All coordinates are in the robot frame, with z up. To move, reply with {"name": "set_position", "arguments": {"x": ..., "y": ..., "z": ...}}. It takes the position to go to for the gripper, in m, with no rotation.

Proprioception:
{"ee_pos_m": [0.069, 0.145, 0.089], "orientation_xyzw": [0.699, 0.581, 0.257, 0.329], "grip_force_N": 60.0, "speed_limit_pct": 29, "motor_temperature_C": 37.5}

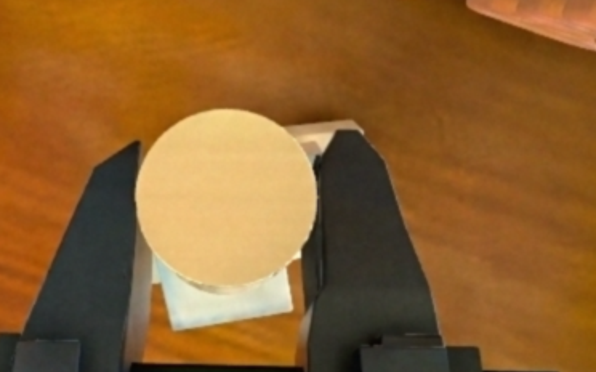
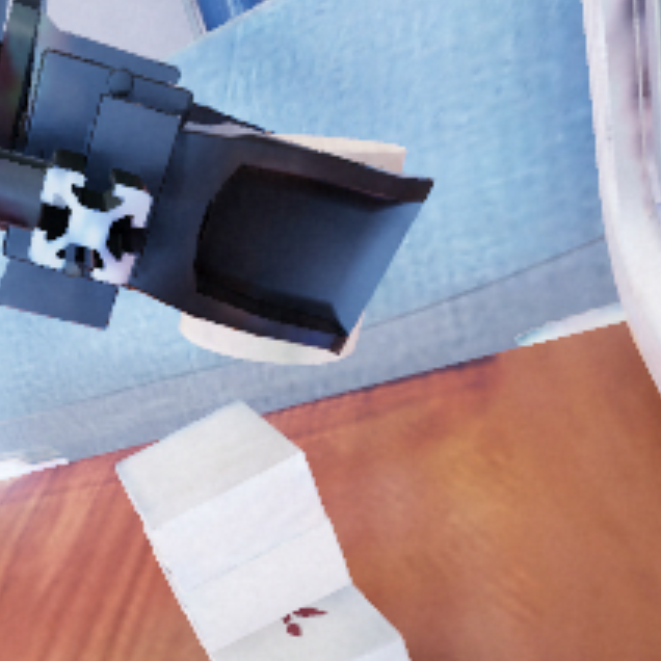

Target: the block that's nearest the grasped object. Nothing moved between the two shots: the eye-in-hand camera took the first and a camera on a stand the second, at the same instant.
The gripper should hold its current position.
{"name": "set_position", "arguments": {"x": 0.069, "y": 0.145, "z": 0.089}}
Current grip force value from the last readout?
60.0 N
